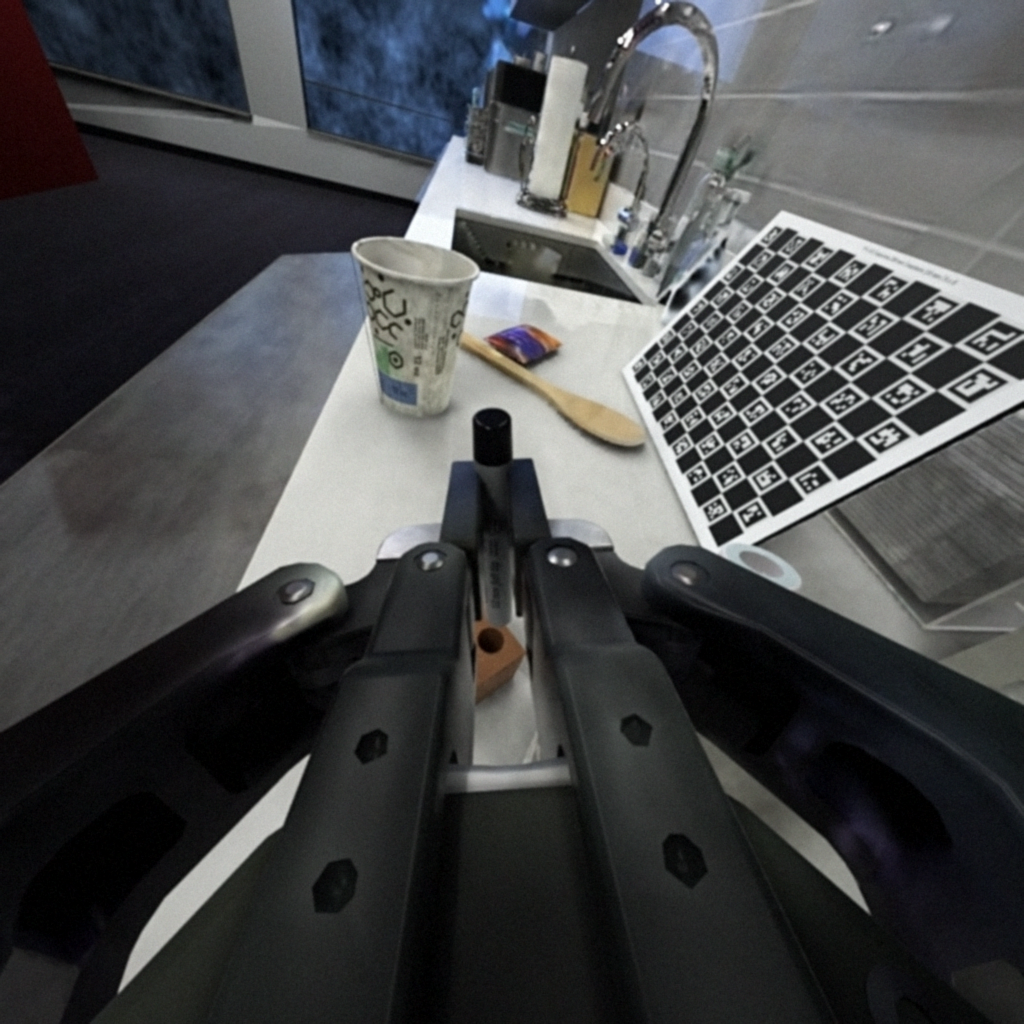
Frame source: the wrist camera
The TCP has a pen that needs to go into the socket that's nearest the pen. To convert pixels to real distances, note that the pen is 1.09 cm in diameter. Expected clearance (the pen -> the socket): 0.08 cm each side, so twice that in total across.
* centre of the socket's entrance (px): [490, 640]
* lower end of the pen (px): [498, 614]
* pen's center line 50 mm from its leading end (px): [496, 530]
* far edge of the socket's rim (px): [495, 628]
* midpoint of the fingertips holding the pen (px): [494, 493]
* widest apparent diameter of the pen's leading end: 28 px
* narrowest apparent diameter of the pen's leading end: 25 px
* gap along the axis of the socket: 31 mm

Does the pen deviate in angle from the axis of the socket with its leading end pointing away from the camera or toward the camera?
away

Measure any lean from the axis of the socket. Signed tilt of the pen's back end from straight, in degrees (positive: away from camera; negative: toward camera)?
-3°

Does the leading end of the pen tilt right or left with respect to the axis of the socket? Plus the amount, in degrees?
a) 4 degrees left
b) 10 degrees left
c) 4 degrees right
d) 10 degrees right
d

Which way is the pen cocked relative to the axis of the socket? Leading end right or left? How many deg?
right, 10 degrees

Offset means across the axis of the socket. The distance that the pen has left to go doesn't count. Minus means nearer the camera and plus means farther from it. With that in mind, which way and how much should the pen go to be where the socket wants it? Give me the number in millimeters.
+4 mm

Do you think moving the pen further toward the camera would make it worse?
Yes
